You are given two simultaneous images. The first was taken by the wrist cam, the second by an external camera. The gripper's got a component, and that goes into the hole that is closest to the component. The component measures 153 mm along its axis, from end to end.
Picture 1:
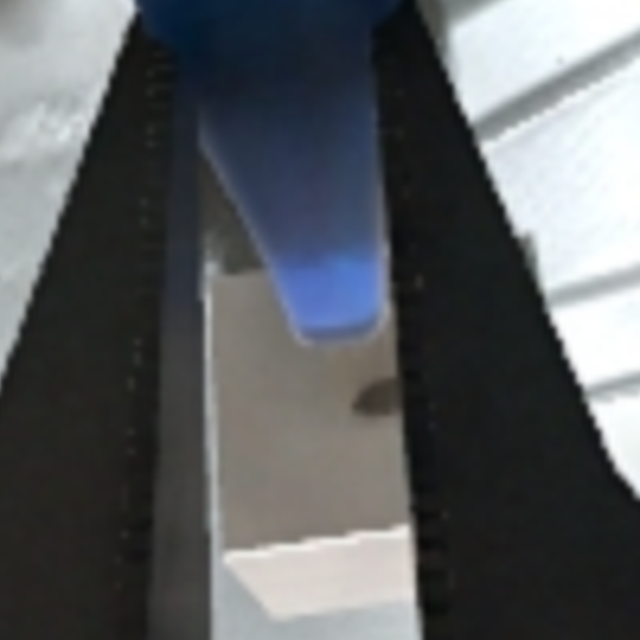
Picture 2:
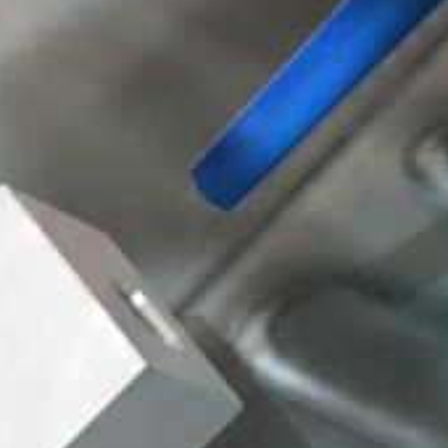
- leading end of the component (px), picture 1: (339, 320)
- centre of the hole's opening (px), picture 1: (402, 356)
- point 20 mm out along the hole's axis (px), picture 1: (390, 296)
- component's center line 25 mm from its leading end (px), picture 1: (324, 256)
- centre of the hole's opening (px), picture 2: (143, 309)
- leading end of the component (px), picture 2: (205, 196)
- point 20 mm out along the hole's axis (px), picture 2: (242, 209)
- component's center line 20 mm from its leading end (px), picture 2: (301, 95)
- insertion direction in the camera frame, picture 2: [-0.70, 0.70, 0.13]
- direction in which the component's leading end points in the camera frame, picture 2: [-0.68, 0.70, 0.23]
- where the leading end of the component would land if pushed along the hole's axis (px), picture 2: (120, 282)
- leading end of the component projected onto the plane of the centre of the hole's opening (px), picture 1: (353, 369)

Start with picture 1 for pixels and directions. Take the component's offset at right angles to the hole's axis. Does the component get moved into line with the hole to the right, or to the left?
right

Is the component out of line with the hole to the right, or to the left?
left

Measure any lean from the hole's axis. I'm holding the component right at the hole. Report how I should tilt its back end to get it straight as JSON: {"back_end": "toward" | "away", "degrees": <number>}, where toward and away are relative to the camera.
{"back_end": "away", "degrees": 6}

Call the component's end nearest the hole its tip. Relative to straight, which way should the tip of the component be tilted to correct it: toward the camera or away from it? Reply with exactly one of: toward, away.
toward

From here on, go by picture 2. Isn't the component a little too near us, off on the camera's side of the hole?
No
